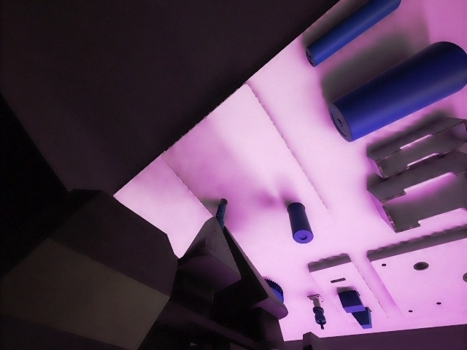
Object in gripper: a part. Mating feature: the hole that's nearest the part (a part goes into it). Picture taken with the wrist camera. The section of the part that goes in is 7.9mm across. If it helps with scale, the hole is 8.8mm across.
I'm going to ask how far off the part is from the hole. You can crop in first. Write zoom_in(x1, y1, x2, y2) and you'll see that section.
zoom_in(180, 170, 280, 270)
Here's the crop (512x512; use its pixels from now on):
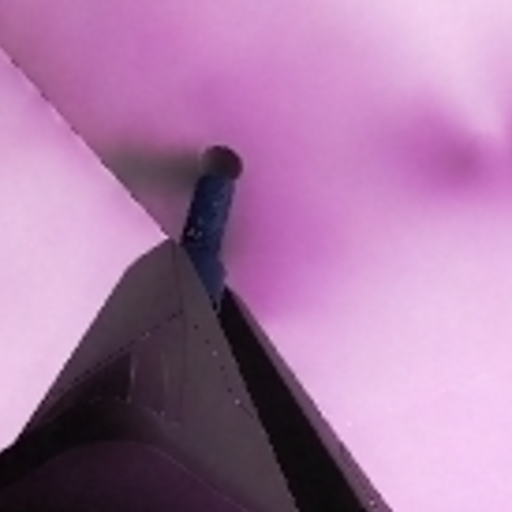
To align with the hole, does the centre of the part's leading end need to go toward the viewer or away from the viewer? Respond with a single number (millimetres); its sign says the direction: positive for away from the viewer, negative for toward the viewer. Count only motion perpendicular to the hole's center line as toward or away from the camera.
-3.4
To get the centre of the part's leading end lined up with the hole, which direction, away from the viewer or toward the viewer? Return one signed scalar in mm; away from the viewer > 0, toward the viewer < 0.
-3.4
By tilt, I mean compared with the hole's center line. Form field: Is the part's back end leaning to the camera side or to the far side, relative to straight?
The back end leans 11.5° to the far side.
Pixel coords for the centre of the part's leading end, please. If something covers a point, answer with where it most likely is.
(215, 185)
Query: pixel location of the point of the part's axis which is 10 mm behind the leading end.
(205, 224)
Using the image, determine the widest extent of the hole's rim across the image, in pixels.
43 px
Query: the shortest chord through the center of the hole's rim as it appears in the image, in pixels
34 px
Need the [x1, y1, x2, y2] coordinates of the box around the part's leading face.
[196, 172, 234, 198]
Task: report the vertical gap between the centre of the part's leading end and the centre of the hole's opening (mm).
2.5 mm
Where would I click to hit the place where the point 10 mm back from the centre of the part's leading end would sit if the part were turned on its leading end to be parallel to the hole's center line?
(203, 215)
